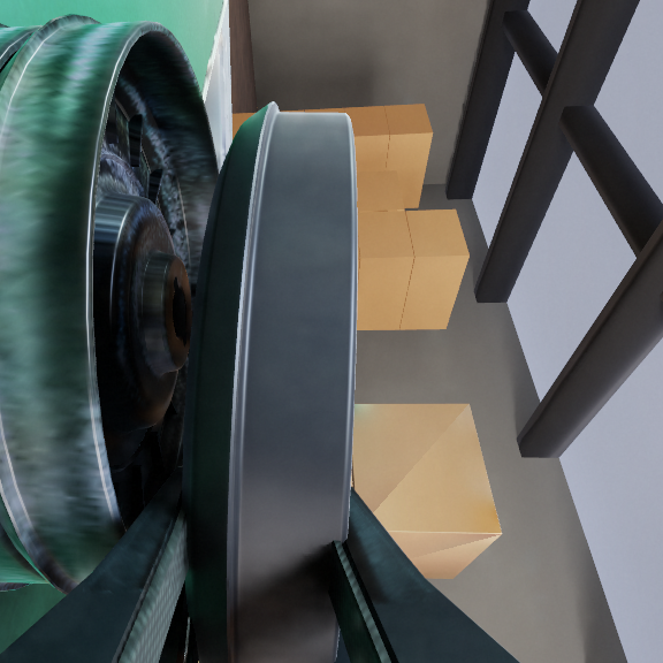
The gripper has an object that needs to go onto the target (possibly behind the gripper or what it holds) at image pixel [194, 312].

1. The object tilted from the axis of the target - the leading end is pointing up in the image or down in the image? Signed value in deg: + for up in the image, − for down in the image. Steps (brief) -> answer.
Leading end at (235, 387)
20 mm back along its center line: (310, 391)
If it were straight, that would be at (310, 386)
The difference has a component of 4.5 px down in the image
At about 3.78 px/mm, that's 4.5 / 3.78 = 1.2 mm
Its rear end leans asin(1.2 / 20) = 3° that way, so its leading end points up in the image
=> 3
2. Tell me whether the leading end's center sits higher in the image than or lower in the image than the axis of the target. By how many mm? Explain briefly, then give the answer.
Leading end at (235, 387), target at (194, 312)
Gap along the axis ≈ 11.2 mm
Pushed straight on, it lands at (194, 387)
Its miss has a component of 74.9 px down in the image
Scale that way ≈ 3.69 px/mm
Offset = 74.9 / 3.69 = 20.3 mm
=> Lower, 20.3 mm
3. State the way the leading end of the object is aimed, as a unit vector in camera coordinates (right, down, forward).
[-0.99, -0.05, 0.09]
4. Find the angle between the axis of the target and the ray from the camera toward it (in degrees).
78°
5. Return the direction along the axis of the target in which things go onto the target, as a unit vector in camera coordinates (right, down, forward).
[-1.00, 0.01, 0.09]
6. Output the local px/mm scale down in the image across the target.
3.7
